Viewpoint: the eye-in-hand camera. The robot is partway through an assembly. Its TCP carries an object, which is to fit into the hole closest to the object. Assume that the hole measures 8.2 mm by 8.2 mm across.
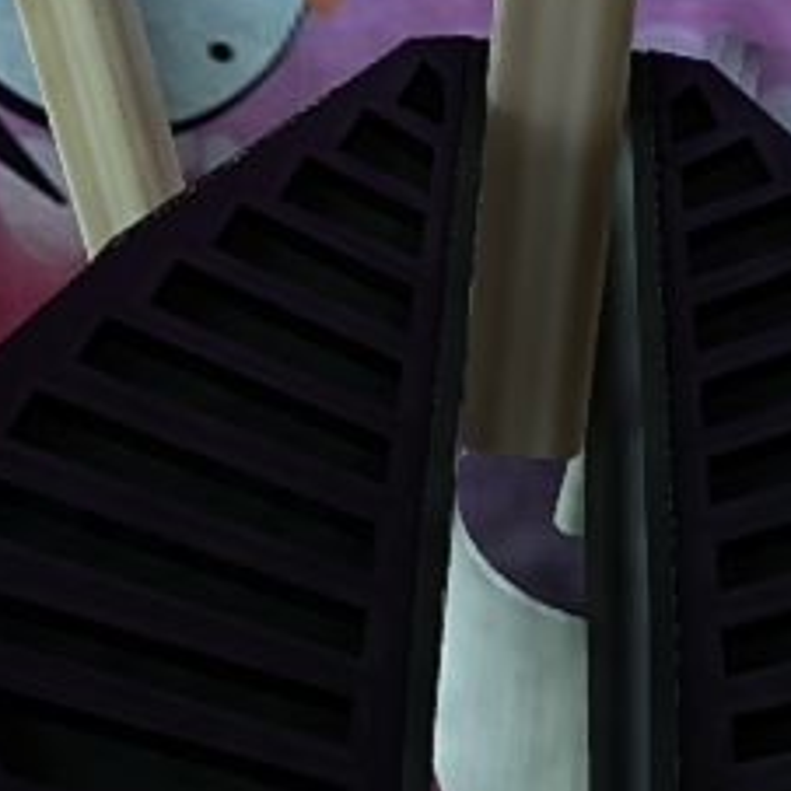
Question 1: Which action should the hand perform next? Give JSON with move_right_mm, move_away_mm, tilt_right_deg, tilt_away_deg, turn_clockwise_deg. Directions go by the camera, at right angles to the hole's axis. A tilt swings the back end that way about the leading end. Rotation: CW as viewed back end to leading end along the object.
{"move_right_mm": 6.7, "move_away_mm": -0.9, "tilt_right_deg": 0, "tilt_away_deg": 0, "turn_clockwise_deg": 6}

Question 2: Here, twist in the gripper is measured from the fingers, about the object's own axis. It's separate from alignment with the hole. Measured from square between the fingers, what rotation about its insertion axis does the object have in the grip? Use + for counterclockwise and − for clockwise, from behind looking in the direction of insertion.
-4°

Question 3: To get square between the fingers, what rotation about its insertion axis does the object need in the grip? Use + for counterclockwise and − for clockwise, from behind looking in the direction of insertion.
4°
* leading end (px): [522, 438]
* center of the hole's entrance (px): [633, 493]
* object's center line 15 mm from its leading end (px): [543, 236]
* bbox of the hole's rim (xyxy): [550, 432, 712, 556]
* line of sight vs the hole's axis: 45°
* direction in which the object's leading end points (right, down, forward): [-0.13, 0.81, 0.57]
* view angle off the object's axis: 46°
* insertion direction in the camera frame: [-0.13, 0.82, 0.56]
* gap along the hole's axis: 2.3 mm
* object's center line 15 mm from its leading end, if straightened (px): [544, 235]
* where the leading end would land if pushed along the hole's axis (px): [519, 468]
